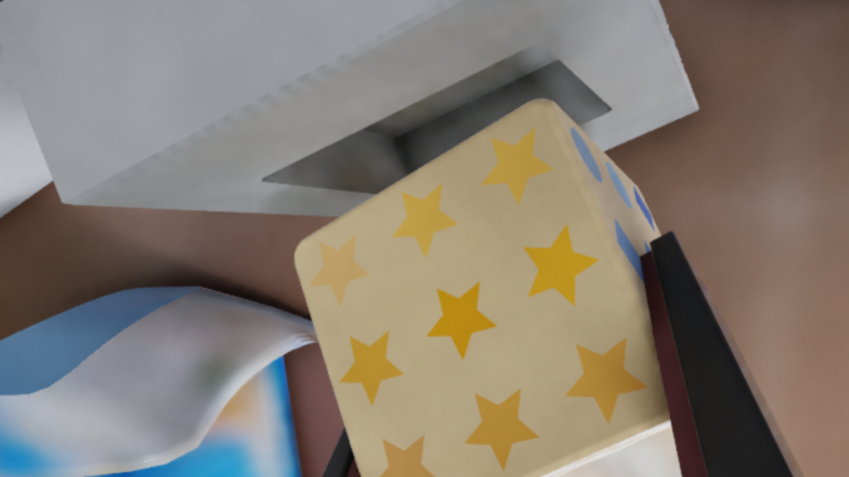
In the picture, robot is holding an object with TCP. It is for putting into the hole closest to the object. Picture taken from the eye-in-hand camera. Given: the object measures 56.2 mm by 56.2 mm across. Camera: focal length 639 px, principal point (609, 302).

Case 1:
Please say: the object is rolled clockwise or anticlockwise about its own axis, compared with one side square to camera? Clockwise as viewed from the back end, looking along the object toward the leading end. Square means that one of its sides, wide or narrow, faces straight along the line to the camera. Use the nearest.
anticlockwise
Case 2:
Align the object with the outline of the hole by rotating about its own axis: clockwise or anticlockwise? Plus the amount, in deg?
clockwise, 1°
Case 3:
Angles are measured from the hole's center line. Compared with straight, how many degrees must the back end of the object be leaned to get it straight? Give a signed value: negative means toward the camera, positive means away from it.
+15°
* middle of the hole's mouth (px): (462, 140)
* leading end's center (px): (487, 210)
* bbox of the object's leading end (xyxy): [284, 87, 638, 286]
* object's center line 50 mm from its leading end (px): (574, 431)
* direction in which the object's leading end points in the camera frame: [-0.39, -0.89, 0.23]
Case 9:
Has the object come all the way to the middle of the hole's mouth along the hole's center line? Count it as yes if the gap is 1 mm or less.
no
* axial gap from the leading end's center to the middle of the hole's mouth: 0.016 m
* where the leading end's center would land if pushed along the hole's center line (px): (460, 142)
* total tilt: 15°
